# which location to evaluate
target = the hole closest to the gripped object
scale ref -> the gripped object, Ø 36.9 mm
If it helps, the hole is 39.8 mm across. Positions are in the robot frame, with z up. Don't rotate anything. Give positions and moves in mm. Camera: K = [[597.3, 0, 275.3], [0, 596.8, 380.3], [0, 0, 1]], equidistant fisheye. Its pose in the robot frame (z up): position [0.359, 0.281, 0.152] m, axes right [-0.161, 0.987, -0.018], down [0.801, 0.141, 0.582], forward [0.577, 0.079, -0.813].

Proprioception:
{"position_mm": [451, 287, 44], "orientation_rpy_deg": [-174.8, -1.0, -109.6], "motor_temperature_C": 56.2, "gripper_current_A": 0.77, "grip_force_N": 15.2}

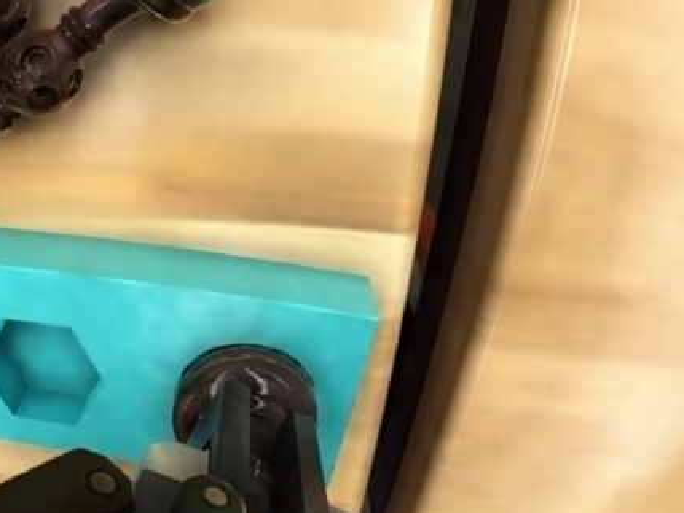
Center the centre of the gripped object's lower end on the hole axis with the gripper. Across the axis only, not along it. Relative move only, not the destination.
[5, 0, 0]
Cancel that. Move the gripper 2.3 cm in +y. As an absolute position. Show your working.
Now at [451, 287, 44]
Move by [0, 23, 0]
x: 451 + 0 = 451
y: 287 + 23 = 310
z: 44 + 0 = 44
Answer: [451, 310, 44]
